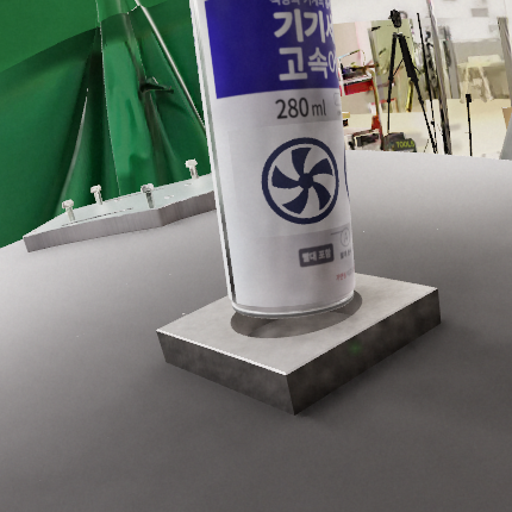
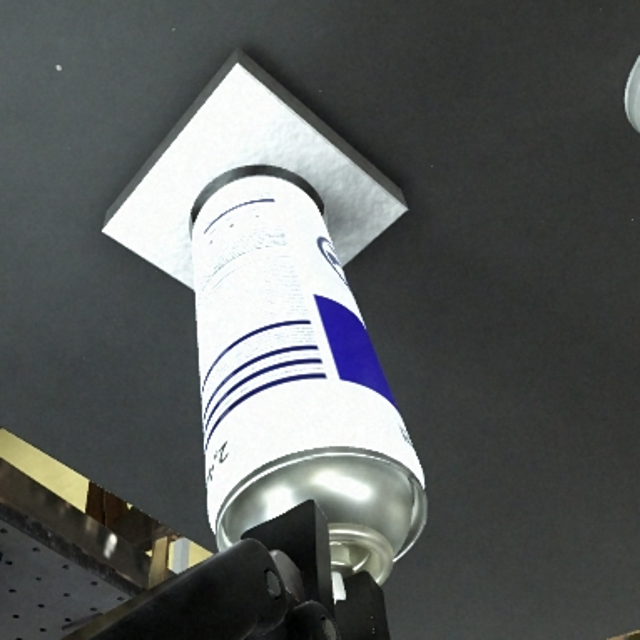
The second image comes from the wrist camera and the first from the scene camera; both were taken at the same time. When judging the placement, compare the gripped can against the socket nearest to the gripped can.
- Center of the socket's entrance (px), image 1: (295, 308)
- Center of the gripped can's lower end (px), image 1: (292, 299)
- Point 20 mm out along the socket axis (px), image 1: (287, 270)
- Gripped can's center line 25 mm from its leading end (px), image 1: (287, 248)
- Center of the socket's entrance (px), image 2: (258, 228)
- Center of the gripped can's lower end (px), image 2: (257, 234)
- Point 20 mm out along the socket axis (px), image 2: (259, 252)
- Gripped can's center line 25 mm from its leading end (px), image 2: (263, 261)
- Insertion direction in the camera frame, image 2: [-0.01, -0.68, 0.73]
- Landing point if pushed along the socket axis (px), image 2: (257, 228)
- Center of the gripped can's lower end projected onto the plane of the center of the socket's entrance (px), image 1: (294, 309)

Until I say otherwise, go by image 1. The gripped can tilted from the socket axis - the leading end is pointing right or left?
Left

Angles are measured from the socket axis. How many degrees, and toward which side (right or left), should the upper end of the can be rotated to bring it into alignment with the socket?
5° to the left

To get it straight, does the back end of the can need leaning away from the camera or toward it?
Toward the camera

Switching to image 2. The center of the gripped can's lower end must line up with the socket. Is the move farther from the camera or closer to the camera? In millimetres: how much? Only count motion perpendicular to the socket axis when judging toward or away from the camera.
0.1 mm closer
